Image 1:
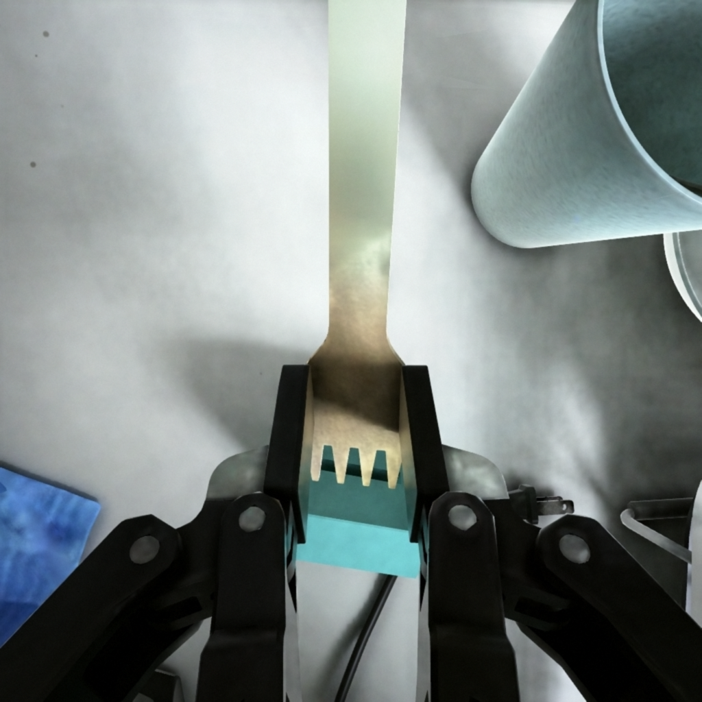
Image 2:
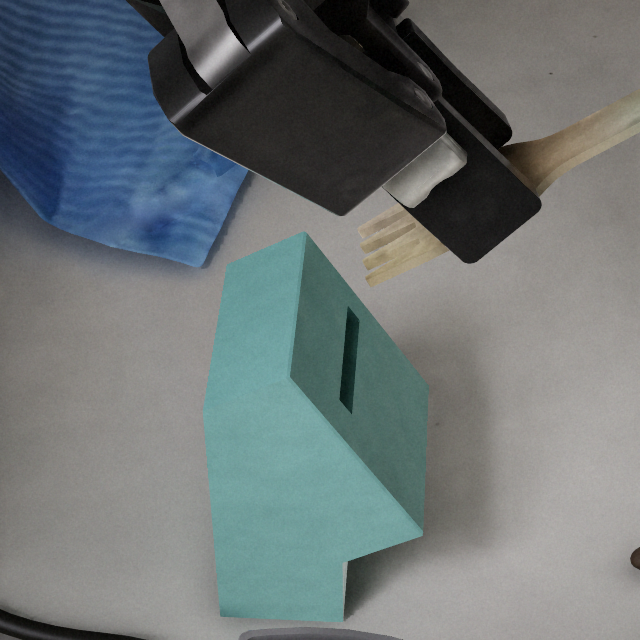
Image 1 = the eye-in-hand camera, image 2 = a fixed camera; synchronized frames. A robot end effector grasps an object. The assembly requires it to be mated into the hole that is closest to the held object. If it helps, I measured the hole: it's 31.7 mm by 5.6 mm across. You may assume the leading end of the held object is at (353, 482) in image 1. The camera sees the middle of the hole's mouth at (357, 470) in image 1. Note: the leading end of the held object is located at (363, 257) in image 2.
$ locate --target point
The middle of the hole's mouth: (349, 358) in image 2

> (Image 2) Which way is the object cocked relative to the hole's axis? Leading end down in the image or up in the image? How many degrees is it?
down, 6°
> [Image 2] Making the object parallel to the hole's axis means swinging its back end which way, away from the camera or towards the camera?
towards
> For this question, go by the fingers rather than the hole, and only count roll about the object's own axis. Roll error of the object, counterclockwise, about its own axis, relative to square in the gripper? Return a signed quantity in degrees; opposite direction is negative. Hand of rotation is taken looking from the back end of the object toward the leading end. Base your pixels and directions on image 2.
-7
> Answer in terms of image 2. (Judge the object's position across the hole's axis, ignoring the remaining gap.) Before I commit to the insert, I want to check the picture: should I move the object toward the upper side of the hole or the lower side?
Move it toward the lower side in the picture.
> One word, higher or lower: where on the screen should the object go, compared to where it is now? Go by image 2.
lower
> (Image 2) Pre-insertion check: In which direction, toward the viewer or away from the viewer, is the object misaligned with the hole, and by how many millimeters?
Toward the viewer, 9.1 mm
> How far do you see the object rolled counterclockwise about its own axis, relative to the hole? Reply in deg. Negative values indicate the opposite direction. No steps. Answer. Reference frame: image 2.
-7
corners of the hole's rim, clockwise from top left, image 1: (314, 457), (400, 472), (401, 484), (313, 468)
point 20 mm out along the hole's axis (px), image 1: (372, 428)
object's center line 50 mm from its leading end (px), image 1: (357, 332)
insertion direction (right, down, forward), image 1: [-0.23, 0.82, 0.52]
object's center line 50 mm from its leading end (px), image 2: (560, 152)
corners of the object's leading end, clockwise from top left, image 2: (357, 227), (361, 234), (370, 288), (365, 281)
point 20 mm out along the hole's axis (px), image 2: (423, 329)
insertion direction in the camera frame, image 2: [-0.85, 0.34, 0.41]
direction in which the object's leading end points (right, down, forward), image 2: [-0.86, 0.46, 0.22]
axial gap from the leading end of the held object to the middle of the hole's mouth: 16.6 mm
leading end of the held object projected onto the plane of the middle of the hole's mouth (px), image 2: (301, 282)
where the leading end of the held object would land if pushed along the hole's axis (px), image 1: (341, 518)
